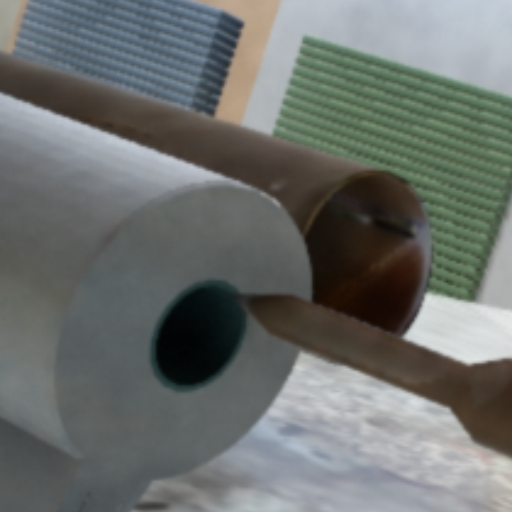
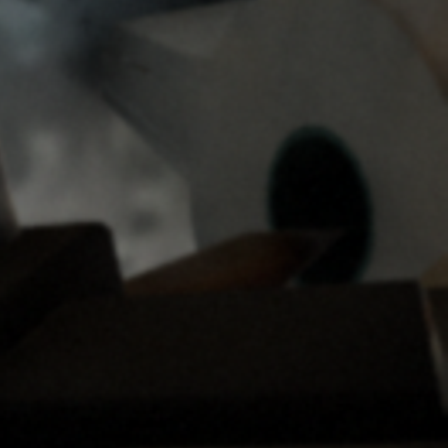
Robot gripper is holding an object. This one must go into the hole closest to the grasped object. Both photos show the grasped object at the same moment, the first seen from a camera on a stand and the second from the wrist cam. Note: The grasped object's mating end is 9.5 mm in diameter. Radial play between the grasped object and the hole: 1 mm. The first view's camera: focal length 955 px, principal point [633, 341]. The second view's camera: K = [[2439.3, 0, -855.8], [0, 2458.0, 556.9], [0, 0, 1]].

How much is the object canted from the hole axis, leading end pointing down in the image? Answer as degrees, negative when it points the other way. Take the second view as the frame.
-10.0
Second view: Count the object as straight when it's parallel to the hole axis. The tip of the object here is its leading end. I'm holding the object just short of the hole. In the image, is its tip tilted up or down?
Up
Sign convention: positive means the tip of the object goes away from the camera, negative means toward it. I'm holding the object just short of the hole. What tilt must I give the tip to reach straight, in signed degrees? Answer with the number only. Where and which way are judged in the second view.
3.5
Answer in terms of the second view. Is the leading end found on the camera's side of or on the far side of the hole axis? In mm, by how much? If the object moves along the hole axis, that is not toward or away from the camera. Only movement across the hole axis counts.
Camera's side, 5.2 mm
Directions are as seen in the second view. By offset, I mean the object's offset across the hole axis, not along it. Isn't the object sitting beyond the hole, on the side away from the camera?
No
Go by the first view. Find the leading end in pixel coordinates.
[226, 293]
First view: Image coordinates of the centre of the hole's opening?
[201, 336]
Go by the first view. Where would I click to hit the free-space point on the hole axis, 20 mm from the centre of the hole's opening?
[345, 401]
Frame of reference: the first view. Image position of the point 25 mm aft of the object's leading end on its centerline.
[433, 376]
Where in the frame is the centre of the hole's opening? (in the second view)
[318, 214]
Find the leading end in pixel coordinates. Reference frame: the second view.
[348, 229]
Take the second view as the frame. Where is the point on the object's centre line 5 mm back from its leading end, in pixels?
[283, 254]
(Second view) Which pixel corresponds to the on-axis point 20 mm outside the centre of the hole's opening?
[63, 263]
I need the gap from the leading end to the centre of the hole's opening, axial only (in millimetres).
1.3 mm
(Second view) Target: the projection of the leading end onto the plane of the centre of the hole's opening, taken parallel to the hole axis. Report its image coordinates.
[365, 226]
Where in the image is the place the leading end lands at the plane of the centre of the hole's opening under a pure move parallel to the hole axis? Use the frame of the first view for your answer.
[217, 289]
